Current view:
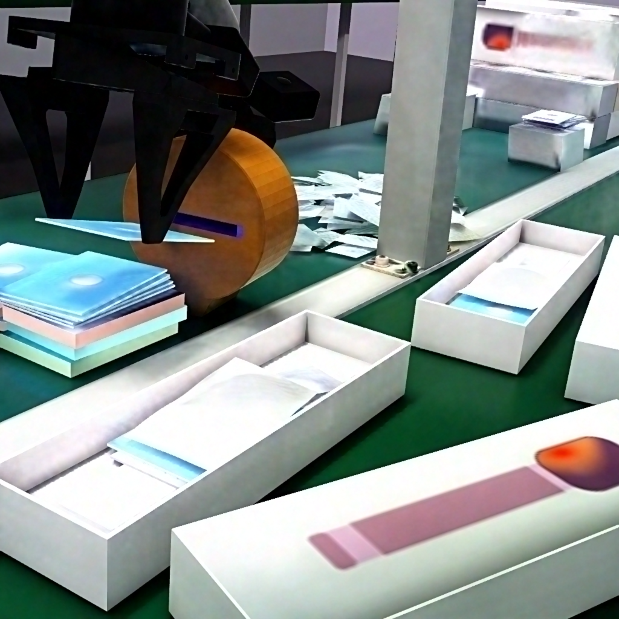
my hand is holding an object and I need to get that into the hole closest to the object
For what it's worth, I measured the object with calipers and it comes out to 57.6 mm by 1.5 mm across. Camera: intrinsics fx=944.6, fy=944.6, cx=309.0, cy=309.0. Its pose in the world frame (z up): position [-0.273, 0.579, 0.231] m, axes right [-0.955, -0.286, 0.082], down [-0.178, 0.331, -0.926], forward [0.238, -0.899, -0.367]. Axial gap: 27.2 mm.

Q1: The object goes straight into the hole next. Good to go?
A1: No. Swing the object's back end 14° toward the bottom of the picture and 6° further from the camera, pivoting on its leading end. Move the object 3.3 mm further from the camera. Then guide it straight in.

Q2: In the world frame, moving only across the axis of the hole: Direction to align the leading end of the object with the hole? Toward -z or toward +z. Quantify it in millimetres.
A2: -z, 0.2 mm

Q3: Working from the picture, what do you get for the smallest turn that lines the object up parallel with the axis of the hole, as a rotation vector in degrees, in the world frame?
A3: [-14, 2, 2]

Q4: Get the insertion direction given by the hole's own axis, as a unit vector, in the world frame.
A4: [-0.14, -0.99, 0.00]
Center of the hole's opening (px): [191, 221]
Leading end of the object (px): [172, 232]
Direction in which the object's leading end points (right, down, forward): [0.42, -0.05, 0.91]
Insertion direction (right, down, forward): [0.42, -0.30, 0.86]
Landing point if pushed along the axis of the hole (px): [196, 222]
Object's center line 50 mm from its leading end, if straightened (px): [123, 254]
